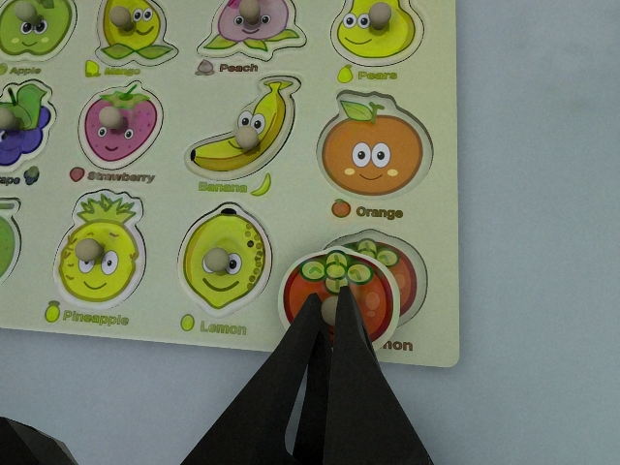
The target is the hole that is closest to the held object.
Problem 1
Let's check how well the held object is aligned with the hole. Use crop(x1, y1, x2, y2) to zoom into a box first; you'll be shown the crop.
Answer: crop(230, 140, 510, 420)
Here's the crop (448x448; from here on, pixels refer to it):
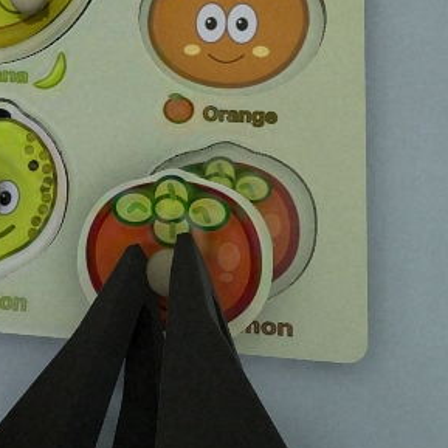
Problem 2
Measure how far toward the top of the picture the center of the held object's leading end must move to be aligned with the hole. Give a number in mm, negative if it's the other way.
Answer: 9.3
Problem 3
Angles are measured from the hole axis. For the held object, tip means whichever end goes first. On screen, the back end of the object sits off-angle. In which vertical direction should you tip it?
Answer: Up
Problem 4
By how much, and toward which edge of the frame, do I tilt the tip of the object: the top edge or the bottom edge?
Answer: 6° toward the bottom edge
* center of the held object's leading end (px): (172, 256)
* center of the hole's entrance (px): (223, 224)
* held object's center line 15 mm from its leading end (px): (159, 263)
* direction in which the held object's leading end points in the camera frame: [0.30, 0.07, 0.95]
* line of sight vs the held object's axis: 14 degrees
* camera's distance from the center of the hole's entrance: 16.6 cm
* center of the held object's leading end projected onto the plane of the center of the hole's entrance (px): (173, 255)
